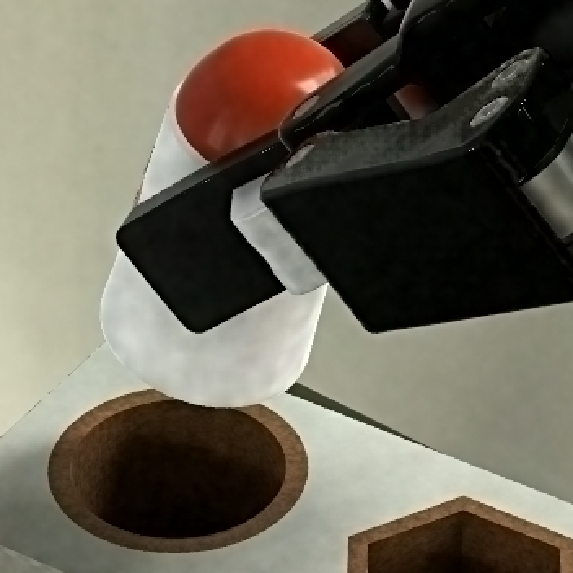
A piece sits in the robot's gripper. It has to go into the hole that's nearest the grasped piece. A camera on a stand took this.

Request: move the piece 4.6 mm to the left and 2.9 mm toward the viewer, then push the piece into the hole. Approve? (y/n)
No. Swing the piece's tail end 14° to the left and 6° away from the viewer, pivoting on its lower end. Then make that move, and guide it straight in.
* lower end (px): (202, 338)
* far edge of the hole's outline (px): (176, 399)
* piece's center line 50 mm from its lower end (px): (274, 107)
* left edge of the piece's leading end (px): (98, 322)
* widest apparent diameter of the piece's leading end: 211 px
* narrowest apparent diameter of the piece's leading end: 140 px
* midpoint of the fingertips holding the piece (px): (204, 213)
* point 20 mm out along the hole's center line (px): (175, 374)
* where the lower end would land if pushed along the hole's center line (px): (205, 455)
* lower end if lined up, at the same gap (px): (174, 349)
